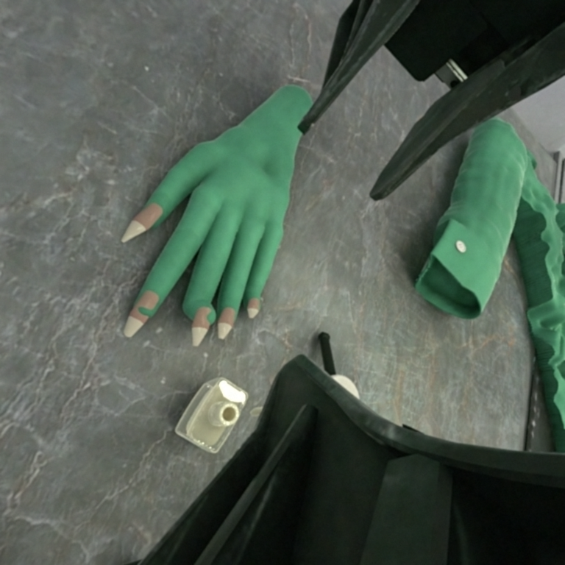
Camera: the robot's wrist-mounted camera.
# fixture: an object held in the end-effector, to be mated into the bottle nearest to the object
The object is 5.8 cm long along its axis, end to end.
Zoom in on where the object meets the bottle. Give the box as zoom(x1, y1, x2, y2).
zoom(180, 370, 280, 470)
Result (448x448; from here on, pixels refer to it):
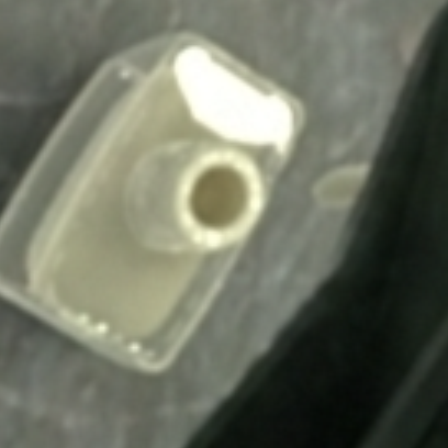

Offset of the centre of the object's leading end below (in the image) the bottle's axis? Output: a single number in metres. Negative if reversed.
-0.0006

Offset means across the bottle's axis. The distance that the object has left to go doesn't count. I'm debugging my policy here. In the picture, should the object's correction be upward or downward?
Downward

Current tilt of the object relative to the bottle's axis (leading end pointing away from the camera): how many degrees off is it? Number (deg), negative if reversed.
-3

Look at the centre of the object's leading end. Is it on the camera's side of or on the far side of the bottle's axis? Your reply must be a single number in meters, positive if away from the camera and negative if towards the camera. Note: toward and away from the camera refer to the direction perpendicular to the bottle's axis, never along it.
-0.0018

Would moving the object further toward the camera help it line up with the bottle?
No
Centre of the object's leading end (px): [324, 189]
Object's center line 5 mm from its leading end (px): [349, 185]
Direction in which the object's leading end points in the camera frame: [-0.55, 0.34, 0.77]
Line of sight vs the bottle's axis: 22°
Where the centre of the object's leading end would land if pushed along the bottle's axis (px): [204, 191]
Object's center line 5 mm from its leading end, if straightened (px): [347, 189]
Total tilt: 5°
